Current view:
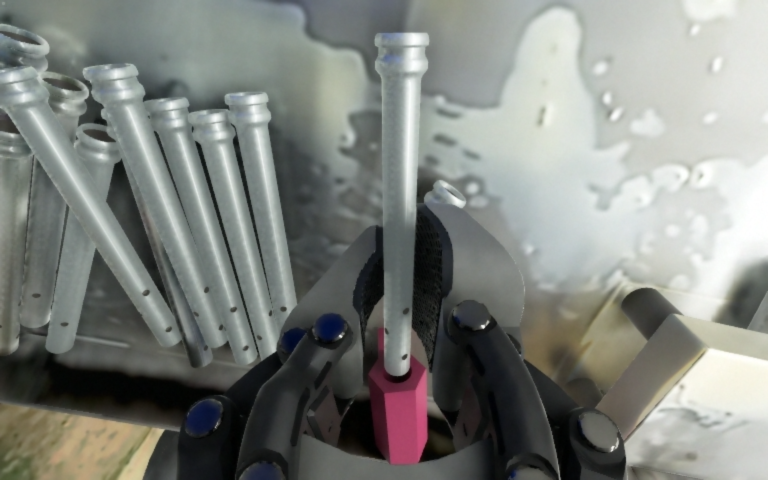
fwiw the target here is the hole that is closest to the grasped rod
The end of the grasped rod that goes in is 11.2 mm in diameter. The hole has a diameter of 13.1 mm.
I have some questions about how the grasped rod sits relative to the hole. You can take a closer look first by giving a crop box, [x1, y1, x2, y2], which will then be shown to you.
[330, 280, 460, 410]
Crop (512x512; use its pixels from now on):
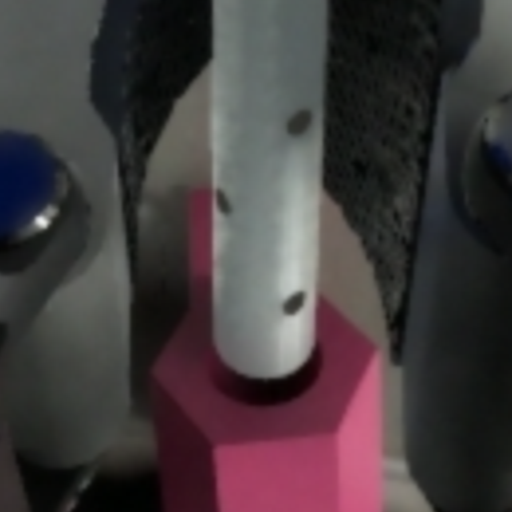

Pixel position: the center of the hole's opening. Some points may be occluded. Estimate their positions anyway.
[263, 358]

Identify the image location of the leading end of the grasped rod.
[263, 340]

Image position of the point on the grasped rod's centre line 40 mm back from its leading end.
[268, 53]

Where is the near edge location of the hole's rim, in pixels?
[267, 406]

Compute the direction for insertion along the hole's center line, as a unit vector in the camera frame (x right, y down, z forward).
[0.06, 0.89, 0.45]

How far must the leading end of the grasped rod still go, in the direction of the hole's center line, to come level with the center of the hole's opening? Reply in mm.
0.7 mm

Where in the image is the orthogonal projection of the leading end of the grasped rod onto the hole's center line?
[263, 354]

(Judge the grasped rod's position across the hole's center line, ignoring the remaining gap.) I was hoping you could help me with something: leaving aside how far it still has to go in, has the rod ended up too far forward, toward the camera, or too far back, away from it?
back

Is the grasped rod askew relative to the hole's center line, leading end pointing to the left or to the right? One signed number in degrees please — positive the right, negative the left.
-3

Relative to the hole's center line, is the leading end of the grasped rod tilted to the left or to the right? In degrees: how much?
Left, 3°
